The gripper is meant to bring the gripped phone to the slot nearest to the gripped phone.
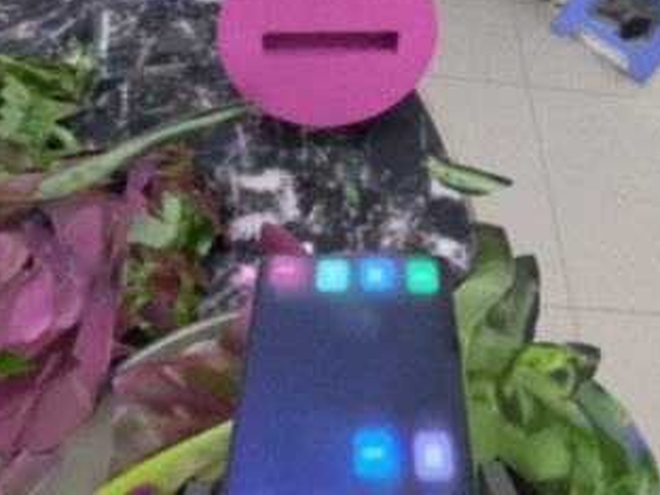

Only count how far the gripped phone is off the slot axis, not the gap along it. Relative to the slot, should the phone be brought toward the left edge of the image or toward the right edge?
It should be brought toward the right edge.
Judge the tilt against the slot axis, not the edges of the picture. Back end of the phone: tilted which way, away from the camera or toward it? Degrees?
Away from the camera, 8°
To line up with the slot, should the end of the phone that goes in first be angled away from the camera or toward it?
away
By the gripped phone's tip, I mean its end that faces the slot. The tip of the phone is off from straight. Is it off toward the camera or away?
toward
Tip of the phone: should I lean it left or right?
Left.
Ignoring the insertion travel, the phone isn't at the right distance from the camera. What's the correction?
Bring it closer to the camera.
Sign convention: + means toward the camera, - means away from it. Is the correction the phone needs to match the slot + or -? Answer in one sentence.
The correction is +.
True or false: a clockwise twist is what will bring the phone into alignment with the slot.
True
